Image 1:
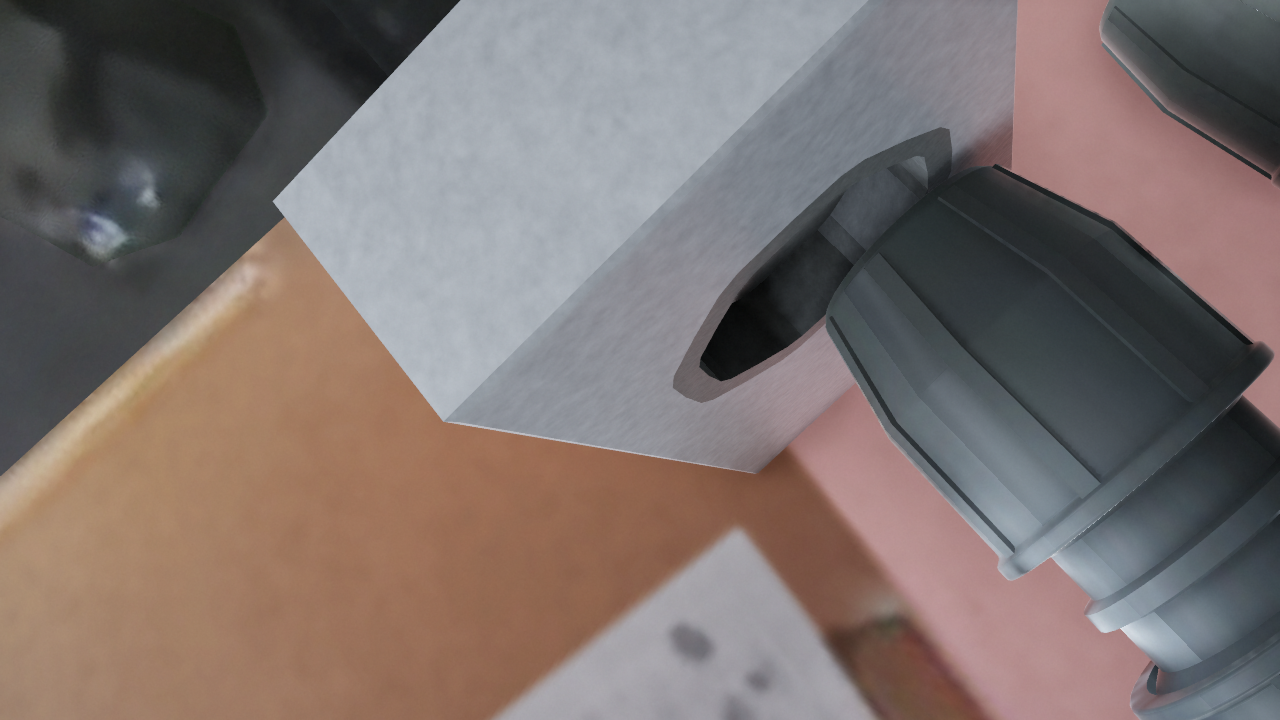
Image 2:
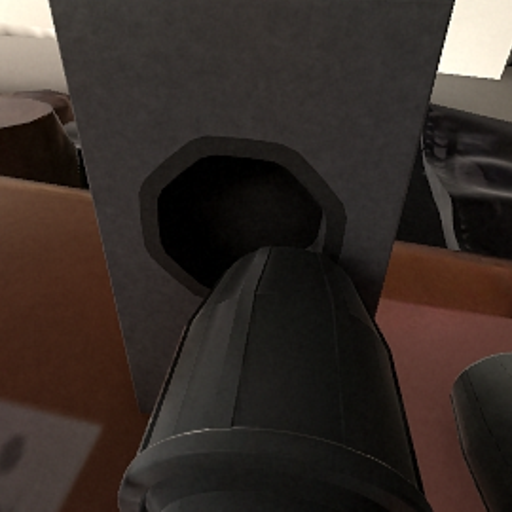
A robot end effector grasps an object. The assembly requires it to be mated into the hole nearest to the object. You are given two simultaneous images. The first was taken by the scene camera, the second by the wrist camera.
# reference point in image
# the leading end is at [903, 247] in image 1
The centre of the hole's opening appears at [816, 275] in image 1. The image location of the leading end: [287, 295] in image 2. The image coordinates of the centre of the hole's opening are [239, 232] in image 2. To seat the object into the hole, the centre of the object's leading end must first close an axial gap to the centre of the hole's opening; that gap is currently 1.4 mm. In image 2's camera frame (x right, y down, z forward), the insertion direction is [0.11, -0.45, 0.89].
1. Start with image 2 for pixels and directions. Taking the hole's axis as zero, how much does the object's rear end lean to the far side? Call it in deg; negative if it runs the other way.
1
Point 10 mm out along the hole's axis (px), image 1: [866, 326]
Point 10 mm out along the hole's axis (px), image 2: [231, 260]
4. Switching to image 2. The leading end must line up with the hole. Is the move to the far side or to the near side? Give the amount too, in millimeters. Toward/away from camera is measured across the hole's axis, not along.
Near side, 16.3 mm
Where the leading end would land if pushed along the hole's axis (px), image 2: [287, 290]
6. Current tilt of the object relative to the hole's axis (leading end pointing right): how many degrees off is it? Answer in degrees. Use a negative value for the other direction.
0
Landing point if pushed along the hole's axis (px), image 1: [897, 240]
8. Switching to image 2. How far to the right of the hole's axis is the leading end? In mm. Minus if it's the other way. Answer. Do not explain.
14.4
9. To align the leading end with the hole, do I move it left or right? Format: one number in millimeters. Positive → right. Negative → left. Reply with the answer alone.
-14.4
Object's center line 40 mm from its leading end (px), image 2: [275, 486]
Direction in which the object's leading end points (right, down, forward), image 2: [0.11, -0.46, 0.88]
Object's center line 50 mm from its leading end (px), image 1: [1159, 493]
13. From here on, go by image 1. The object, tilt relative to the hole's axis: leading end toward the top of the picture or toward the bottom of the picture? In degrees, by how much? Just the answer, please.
0°
